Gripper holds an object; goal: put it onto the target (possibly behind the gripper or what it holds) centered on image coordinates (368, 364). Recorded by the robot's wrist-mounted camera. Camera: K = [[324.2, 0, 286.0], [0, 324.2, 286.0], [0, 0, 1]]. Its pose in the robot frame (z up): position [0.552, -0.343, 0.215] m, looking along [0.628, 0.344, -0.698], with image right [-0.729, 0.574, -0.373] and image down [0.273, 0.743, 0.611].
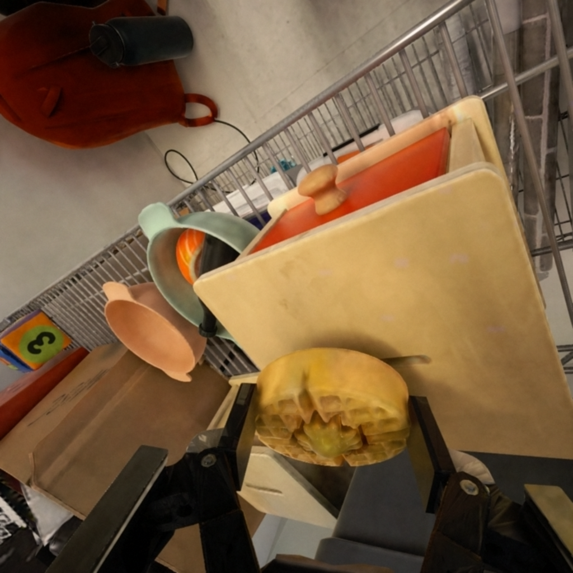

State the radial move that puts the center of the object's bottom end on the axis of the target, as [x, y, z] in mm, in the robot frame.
[-17.6, 1.8, 0.0]

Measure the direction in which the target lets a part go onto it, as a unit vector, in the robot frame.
[0.00, 0.00, -1.00]

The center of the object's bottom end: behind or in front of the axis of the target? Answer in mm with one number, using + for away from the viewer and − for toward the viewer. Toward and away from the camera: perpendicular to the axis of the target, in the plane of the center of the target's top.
+10

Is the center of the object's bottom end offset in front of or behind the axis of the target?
Behind

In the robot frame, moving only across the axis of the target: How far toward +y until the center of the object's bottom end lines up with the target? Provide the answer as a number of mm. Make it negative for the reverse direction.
+2

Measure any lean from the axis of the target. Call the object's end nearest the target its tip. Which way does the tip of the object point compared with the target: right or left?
Left

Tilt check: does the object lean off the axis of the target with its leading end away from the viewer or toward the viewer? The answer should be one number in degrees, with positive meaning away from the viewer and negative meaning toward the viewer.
+1
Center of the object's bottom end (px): (329, 391)
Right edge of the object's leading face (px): (403, 401)
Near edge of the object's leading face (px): (340, 345)
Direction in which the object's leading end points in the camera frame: [0.12, -0.65, 0.75]
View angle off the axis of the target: 52°
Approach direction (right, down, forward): [0.37, -0.61, 0.70]
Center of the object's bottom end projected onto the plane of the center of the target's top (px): (338, 366)
